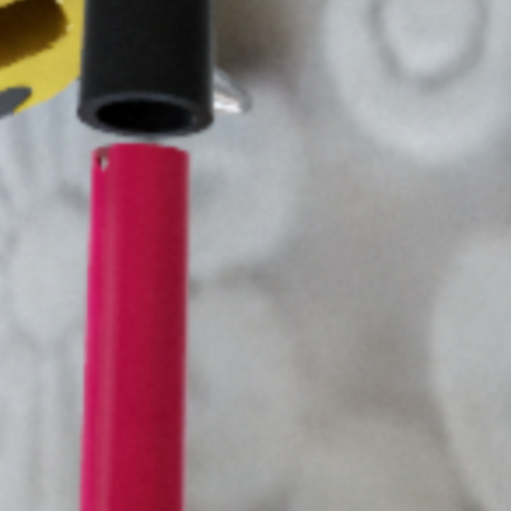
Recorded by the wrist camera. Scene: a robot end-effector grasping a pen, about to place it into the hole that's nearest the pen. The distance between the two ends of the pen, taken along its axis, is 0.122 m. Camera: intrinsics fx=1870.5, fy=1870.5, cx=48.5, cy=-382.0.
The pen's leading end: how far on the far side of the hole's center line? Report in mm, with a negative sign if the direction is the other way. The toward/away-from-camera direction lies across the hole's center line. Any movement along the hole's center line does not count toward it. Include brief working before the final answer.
Leading end at x=141, y=153, hole at x=145, y=116
Gap along the axis ≈ 3.1 mm
Pushed straight in, it lands at x=142, y=115
Its miss has a component of 1.5 px toward the camera
Scale that way ≈ 4.51 px/mm
Offset = 1.5 / 4.51 = 0.3 mm
Final answer: -0.3
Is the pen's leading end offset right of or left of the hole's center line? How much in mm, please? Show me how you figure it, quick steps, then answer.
Leading end at x=141, y=153, hole at x=145, y=116
Gap along the axis ≈ 3.1 mm
Pushed straight in, it lands at x=142, y=115
Its miss has a component of 2.5 px left
Scale that way ≈ 12.9 px/mm
Offset = 2.5 / 12.9 = 0.2 mm
Final answer: left, 0.2 mm
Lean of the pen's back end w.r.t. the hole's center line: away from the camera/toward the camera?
away
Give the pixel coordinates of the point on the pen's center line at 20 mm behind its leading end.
x=134, y=437
